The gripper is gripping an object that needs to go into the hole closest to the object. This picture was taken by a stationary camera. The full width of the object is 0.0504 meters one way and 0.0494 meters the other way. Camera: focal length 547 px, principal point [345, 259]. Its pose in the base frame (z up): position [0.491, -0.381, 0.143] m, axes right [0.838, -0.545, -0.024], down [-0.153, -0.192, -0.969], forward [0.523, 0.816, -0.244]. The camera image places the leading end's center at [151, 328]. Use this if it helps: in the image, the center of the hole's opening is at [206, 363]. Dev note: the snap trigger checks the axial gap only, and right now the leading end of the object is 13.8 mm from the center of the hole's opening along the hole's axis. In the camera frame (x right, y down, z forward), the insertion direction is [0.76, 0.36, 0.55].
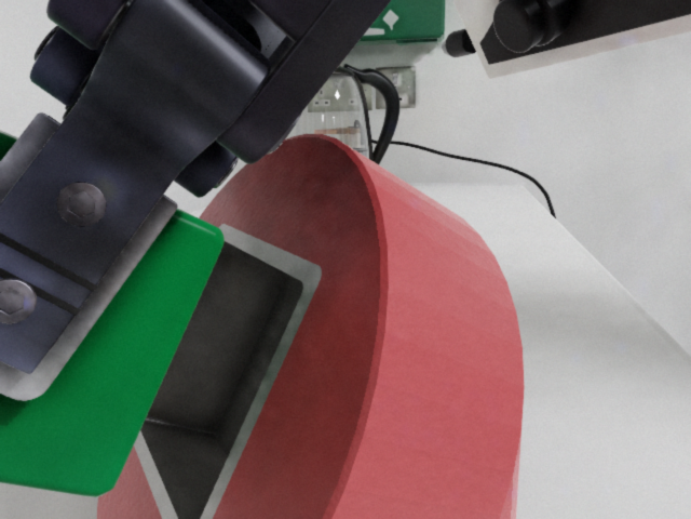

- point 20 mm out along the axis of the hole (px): [117, 337]
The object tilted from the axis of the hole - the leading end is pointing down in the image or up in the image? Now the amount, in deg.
1° down
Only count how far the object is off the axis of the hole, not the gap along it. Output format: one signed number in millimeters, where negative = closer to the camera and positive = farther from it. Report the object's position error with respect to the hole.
1.0
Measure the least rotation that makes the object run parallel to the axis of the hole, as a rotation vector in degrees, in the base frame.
[2, 0, 4]
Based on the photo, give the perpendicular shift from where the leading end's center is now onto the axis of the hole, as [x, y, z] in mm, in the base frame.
[-1.7, -1.8, -2.9]
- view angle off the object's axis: 77°
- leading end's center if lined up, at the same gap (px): [146, 346]
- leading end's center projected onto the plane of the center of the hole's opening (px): [210, 346]
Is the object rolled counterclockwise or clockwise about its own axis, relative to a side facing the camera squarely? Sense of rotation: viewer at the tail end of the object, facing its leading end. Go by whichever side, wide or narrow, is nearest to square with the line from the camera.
clockwise
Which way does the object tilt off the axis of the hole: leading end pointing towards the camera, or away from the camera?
towards
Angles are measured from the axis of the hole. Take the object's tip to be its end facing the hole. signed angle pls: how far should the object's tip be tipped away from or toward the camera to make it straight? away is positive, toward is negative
+4°
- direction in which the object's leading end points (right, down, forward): [0.80, 0.37, 0.48]
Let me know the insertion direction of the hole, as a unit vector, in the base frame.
[0.87, -0.04, -0.50]
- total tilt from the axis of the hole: 4°
